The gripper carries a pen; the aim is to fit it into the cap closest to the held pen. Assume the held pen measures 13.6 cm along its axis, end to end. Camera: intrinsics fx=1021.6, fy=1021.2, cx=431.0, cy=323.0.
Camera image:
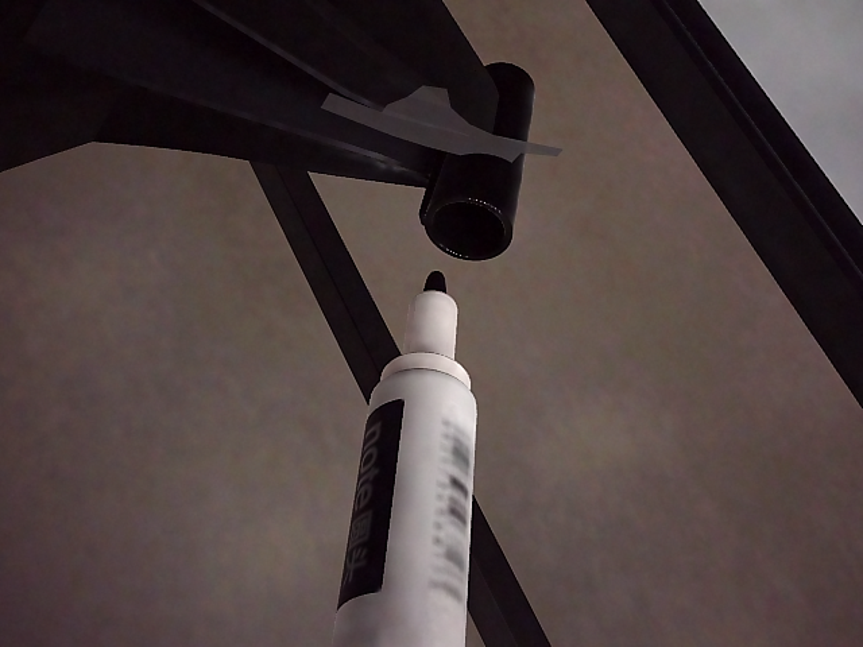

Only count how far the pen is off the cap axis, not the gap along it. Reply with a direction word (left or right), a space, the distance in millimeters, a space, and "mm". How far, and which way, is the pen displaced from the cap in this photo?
left 3.0 mm
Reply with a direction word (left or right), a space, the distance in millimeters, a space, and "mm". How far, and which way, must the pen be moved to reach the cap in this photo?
right 3.0 mm
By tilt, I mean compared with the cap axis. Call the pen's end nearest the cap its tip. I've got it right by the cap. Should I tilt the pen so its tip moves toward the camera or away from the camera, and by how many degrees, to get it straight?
Tip toward the camera, 7°
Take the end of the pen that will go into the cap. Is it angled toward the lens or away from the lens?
Away from the lens
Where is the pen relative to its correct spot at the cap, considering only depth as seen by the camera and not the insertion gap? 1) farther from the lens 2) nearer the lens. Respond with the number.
1
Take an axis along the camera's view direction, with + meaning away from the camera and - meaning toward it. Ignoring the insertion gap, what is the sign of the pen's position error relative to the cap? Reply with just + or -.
+
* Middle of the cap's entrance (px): [467, 230]
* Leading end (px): [436, 273]
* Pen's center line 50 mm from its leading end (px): [408, 549]
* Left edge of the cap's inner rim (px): [431, 221]
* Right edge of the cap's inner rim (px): [503, 240]
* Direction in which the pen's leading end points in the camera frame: [0.07, -0.71, 0.70]
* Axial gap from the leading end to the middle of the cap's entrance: 7.2 mm
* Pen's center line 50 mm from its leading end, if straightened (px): [359, 561]
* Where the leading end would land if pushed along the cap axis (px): [445, 240]
